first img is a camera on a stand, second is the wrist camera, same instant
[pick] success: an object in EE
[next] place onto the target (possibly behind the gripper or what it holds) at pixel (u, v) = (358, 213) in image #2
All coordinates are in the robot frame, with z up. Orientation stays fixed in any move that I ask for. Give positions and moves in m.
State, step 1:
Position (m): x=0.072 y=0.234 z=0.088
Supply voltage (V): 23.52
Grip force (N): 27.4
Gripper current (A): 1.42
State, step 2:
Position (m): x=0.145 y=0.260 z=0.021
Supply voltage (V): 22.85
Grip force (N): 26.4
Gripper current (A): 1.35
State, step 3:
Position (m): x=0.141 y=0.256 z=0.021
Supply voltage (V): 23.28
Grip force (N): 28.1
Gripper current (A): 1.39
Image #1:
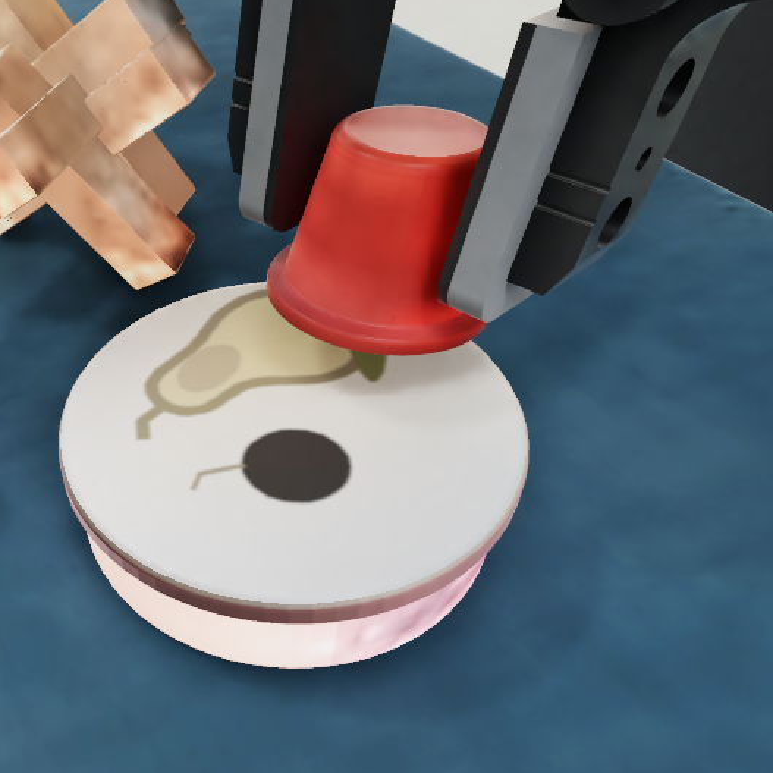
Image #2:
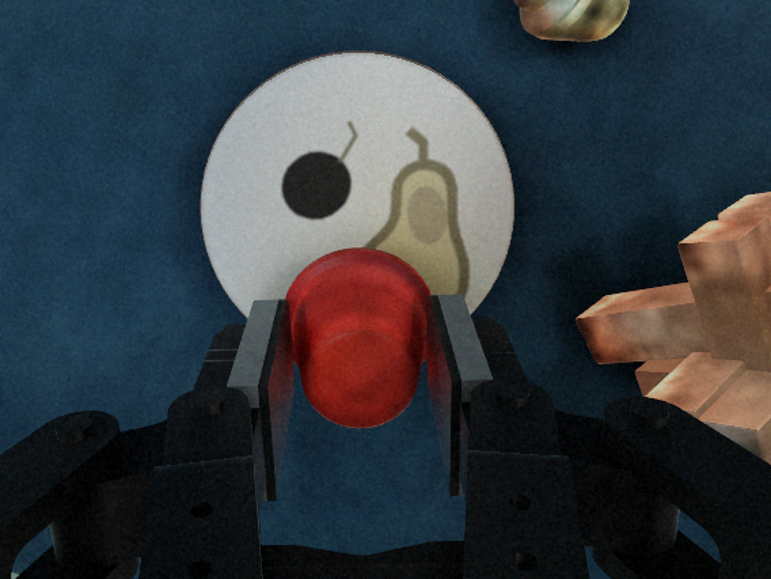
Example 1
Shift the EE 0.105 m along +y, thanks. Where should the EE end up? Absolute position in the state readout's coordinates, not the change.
x=0.141 y=0.361 z=0.021
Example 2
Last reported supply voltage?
23.28 V
